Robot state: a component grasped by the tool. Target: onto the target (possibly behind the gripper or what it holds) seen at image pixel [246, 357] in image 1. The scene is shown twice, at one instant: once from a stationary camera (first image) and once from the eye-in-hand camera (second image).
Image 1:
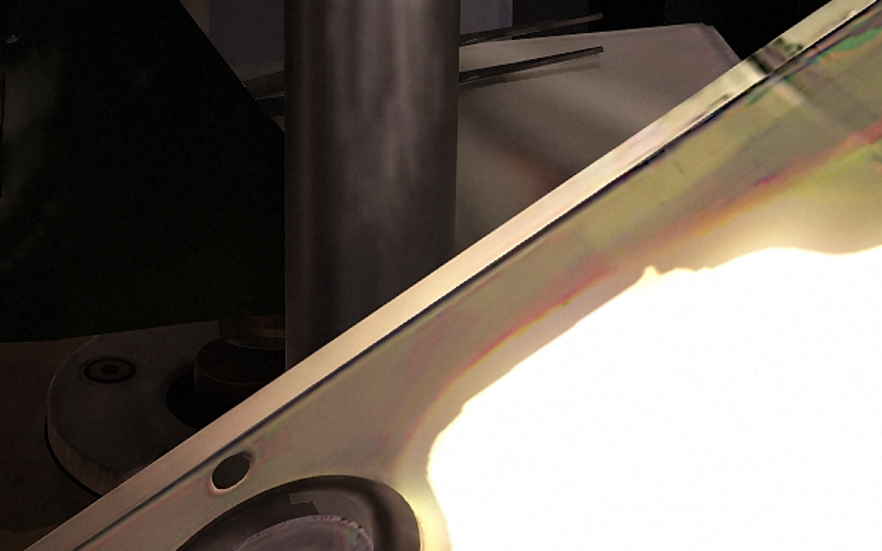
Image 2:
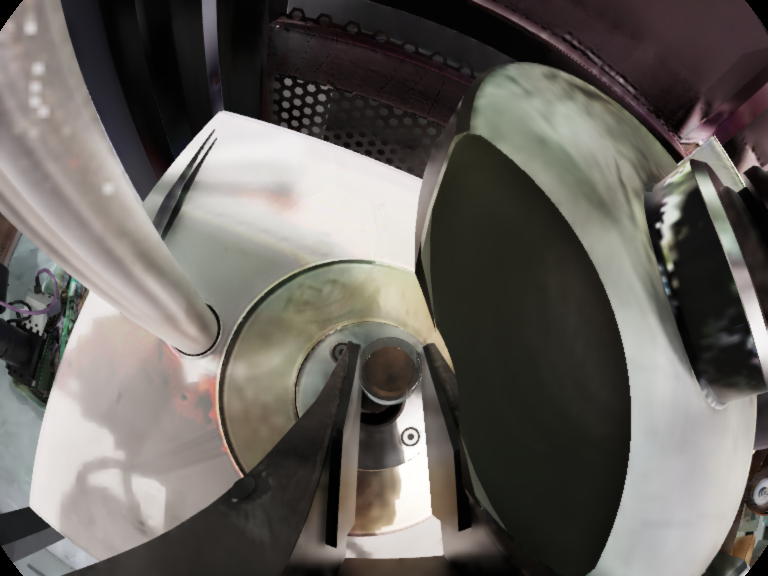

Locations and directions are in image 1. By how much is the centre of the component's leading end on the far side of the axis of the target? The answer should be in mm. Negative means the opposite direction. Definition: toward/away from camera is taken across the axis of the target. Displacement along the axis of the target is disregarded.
-1.0
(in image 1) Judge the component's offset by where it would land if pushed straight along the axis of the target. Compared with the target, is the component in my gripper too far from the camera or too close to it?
It's too close to the camera.
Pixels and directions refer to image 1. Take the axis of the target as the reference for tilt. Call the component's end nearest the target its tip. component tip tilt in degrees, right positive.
3
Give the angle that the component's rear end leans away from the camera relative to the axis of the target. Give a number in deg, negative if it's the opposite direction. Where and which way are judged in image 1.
16
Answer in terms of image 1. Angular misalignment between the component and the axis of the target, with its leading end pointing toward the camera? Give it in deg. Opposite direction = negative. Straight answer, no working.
16
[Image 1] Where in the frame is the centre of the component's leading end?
(289, 333)
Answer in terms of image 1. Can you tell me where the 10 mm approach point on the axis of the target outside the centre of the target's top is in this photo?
(245, 307)
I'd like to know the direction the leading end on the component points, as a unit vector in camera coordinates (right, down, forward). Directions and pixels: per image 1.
[0.05, 0.98, 0.21]
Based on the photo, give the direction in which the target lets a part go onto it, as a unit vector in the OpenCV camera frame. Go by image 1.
[-0.02, 0.88, 0.47]
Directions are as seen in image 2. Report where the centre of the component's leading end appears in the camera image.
(388, 376)
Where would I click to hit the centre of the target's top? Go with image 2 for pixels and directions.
(375, 391)
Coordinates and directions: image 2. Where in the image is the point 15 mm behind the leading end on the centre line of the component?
(389, 368)
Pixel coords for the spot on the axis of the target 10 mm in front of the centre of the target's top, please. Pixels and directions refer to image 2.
(381, 390)
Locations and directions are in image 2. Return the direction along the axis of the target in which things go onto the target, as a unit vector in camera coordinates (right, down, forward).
[-0.27, 0.36, 0.89]
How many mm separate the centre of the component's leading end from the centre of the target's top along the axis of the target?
5.4 mm
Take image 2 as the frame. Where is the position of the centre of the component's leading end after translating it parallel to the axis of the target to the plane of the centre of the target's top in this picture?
(385, 377)
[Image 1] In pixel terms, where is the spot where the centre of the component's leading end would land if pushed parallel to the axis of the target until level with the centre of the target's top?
(289, 360)
